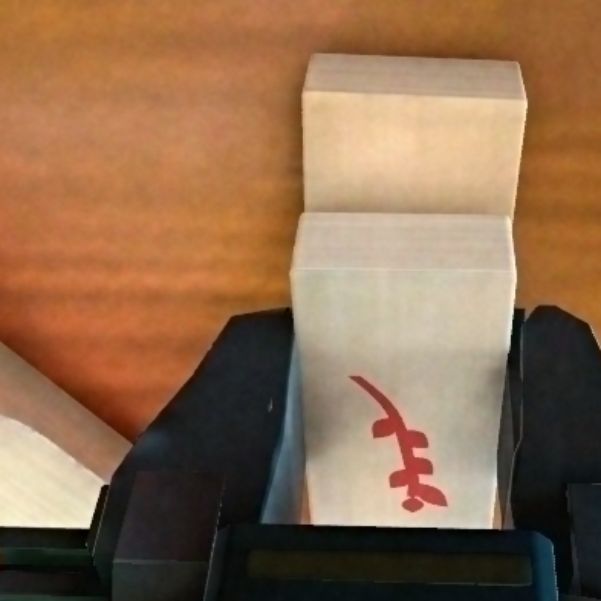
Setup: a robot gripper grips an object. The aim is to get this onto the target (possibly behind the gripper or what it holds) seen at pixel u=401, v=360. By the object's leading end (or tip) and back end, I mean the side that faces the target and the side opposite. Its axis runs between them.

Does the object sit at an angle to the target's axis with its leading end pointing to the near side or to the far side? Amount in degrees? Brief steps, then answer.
Leading end at (403, 374)
10 mm back along its center line: (402, 418)
If it were straight, that would be at (402, 415)
The difference has a component of 2.9 px to the far side
At about 5.03 px/mm, that's 2.9 / 5.03 = 0.6 mm
Its back end leans asin(0.6 / 10) = 3° that way, so its leading end points to the near side
=> Near side, 3 deg
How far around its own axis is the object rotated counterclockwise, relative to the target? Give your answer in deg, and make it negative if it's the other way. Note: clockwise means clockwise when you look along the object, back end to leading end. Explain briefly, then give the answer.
Across its leading end, its midline runs from (311, 373) to (496, 376)
Matched to the target, that would run from (311, 370) to (496, 378)
So it's rolled about 2° counterclockwise
=> +2
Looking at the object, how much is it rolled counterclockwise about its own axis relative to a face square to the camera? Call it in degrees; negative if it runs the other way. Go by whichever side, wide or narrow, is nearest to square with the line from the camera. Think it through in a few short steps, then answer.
Across its leading end, its midline runs from (311, 373) to (496, 376)
Square to the camera, that would run from (311, 372) to (496, 377)
So it's rolled about 1° counterclockwise
=> +1
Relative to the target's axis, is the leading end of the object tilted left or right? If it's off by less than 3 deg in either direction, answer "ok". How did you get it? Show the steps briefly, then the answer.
Leading end at (403, 374)
10 mm back along its center line: (402, 418)
If it were straight, that would be at (402, 415)
The difference has a component of 0.4 px left
At about 6.61 px/mm, that's 0.4 / 6.61 = 0.1 mm
Its back end leans asin(0.1 / 10) = 1° that way, so its leading end points right
=> ok
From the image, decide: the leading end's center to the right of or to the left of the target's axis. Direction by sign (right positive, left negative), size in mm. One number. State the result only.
+0.4
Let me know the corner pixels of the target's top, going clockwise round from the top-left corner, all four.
(298, 88), (530, 98), (473, 553), (309, 546)
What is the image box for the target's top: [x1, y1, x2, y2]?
[298, 88, 530, 553]
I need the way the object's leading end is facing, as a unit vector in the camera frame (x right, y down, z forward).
[0.03, -0.66, 0.75]
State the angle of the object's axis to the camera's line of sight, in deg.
41 deg
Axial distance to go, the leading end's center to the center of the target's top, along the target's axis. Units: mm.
4.0 mm
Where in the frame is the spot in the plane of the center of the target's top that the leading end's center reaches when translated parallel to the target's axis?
(403, 359)
